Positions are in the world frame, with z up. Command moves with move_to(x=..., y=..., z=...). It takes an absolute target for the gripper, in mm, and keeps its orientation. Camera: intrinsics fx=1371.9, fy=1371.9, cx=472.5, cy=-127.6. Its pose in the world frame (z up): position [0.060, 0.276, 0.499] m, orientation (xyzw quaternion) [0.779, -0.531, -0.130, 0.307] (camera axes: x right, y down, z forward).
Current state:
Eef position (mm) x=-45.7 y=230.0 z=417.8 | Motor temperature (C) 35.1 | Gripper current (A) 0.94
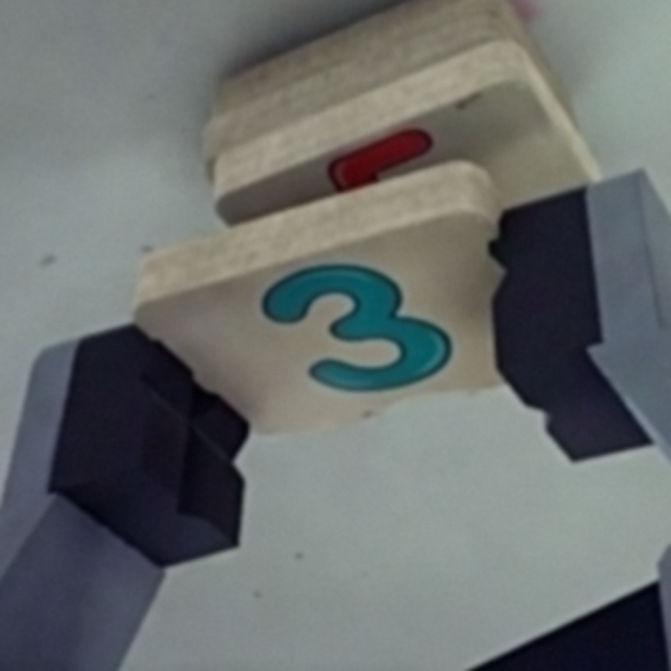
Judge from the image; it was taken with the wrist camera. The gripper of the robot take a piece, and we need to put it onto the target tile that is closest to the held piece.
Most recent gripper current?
0.94 A
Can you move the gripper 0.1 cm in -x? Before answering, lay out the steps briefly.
Now at x=-45.7 y=230.0 z=417.8
Move by x=-1.0 y=0.0 z=0.0
x: -45.7 - 1.0 = -46.7
y: 230.0 + 0.0 = 230.0
z: 417.8 + 0.0 = 417.8
Answer: move_to(x=-46.7, y=230.0, z=417.8)
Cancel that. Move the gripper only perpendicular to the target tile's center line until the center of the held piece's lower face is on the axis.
move_to(x=-45.4, y=223.0, z=417.8)
